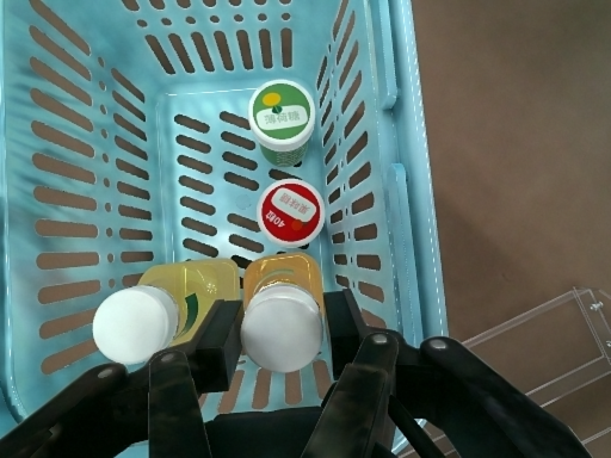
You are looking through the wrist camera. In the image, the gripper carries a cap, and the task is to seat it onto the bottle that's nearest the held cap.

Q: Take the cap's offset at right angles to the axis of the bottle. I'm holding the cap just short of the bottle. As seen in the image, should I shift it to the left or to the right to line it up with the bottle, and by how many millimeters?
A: To the left, 1.4 mm
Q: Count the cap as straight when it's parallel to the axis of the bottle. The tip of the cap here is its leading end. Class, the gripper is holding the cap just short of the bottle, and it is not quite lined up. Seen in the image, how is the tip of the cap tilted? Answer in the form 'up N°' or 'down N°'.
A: up 13.7°
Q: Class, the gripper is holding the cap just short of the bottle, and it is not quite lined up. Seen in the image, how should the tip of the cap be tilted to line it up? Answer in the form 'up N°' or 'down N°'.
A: down 13.7°
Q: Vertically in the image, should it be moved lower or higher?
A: Higher
